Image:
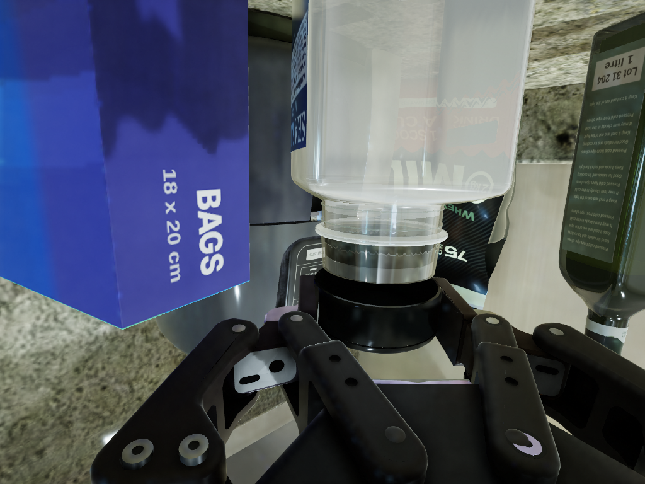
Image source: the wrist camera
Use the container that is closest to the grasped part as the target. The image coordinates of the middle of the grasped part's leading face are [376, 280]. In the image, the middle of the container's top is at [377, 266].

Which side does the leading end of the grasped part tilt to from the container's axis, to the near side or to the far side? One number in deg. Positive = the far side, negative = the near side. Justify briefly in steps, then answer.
Leading end at [376, 280]
10 mm back along its center line: [374, 301]
If it were straight, that would be at [374, 302]
The difference has a component of 0.5 px to the far side
At about 0.81 px/mm, that's 0.5 / 0.81 = 0.6 mm
Its rear end leans asin(0.6 / 10) = 3° that way, so its leading end points to the near side
So: -3
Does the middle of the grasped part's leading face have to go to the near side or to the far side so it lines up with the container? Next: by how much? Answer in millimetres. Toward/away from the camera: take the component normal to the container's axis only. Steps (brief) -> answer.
Leading end at [376, 280], container at [377, 266]
Gap along the axis ≈ 5.1 mm
Pushed straight on, it lands at [376, 269]
Its miss has a component of 2.4 px to the near side
Scale that way ≈ 0.61 px/mm
Offset = 2.4 / 0.61 = 3.9 mm
So: Far side, 3.9 mm
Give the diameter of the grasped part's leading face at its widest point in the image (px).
129 px
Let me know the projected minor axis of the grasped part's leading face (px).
46 px
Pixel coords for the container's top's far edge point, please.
[378, 254]
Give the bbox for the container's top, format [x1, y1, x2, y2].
[322, 253, 435, 284]
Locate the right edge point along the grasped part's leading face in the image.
[441, 286]
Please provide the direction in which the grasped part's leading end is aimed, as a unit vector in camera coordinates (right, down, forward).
[0.04, -0.96, -0.26]
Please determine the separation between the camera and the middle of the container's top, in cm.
16.2 cm
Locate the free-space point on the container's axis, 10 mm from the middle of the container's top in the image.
[376, 288]
